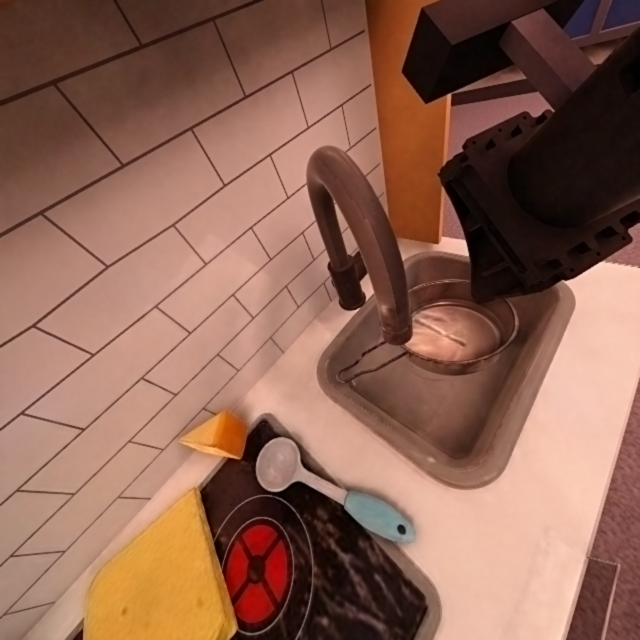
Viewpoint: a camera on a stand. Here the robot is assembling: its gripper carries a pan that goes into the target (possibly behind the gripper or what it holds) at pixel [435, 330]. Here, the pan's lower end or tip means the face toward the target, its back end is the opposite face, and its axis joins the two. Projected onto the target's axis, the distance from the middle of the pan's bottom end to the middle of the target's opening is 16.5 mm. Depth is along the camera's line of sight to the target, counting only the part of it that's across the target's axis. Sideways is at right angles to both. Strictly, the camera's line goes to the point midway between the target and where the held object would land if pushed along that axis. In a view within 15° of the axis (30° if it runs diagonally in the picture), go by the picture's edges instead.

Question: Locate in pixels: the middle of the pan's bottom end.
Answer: (446, 336)
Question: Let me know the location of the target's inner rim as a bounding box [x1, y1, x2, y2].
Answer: [313, 250, 571, 490]
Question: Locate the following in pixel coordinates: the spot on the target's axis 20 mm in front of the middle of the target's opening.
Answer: (435, 318)
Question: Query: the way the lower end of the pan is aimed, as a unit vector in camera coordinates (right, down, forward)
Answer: [0.34, 0.67, 0.66]
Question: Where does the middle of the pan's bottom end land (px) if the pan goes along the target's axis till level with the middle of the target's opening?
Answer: (445, 345)
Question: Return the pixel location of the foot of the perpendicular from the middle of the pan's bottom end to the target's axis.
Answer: (435, 320)
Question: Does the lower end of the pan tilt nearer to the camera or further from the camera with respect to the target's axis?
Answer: nearer
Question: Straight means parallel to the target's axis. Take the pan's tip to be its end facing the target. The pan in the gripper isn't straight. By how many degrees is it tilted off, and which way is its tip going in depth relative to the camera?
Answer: 4°, tip toward the camera
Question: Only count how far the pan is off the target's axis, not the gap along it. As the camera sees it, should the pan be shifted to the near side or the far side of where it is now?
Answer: the far side
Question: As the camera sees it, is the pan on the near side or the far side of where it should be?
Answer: the near side
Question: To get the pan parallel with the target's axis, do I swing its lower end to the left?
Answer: yes
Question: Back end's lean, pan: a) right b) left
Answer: b
